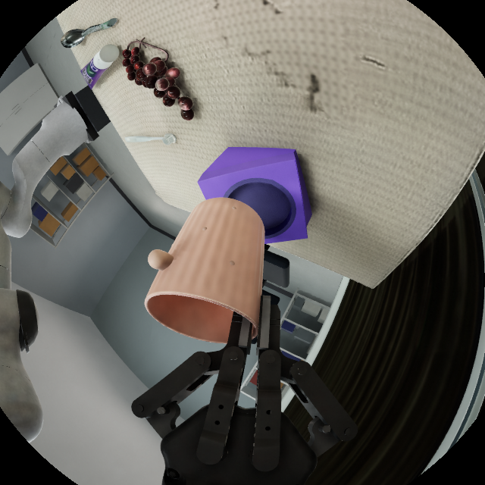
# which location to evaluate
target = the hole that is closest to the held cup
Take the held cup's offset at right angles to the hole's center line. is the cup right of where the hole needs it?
no
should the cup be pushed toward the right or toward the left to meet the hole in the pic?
toward the right
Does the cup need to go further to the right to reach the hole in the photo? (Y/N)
Y
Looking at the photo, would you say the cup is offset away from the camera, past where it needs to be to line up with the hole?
No
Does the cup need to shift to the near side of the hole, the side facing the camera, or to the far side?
far
